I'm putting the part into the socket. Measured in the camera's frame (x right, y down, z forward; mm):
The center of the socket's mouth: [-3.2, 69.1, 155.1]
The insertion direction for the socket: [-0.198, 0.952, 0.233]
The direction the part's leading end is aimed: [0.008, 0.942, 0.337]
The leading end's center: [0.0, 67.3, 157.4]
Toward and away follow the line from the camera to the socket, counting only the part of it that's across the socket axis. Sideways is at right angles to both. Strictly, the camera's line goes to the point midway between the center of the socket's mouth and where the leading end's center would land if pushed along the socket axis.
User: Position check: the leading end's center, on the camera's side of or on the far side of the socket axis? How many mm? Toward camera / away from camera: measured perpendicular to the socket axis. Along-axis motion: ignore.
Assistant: Far side, 3.1 mm
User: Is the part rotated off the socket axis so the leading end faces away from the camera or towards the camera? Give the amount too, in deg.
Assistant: Away, 8°
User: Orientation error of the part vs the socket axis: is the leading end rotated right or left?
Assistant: Right
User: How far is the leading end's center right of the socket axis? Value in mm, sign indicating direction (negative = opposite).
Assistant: 2.5
